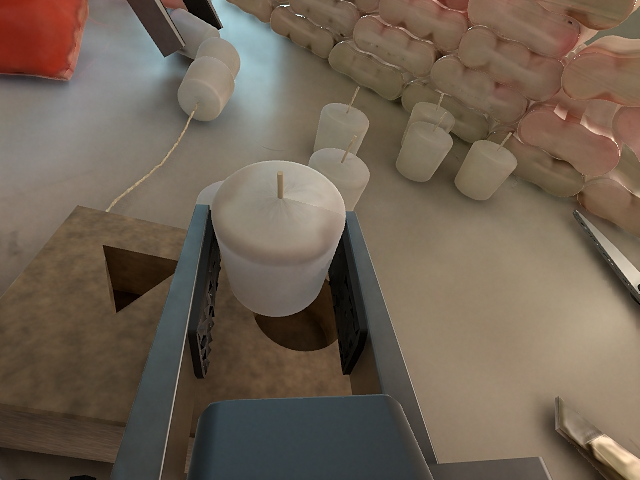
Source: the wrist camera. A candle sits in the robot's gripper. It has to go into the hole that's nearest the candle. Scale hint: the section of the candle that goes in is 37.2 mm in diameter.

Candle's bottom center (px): (276, 276)
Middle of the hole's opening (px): (300, 306)
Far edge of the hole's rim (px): (311, 271)
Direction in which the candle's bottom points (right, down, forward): [-0.12, 0.60, 0.79]
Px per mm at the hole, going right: 2.5
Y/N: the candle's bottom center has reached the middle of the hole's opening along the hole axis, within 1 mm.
No
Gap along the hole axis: 15 mm
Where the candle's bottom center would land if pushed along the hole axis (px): (270, 299)
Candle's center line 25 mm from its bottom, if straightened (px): (290, 228)
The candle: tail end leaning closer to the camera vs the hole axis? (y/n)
Yes
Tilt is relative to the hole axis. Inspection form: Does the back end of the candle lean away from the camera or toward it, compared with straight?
The back end leans 9° toward the camera.
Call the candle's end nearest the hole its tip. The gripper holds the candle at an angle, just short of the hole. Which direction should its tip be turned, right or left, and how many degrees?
Left, 6 degrees
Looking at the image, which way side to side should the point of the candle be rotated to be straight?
Left
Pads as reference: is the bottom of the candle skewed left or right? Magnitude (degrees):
2° right
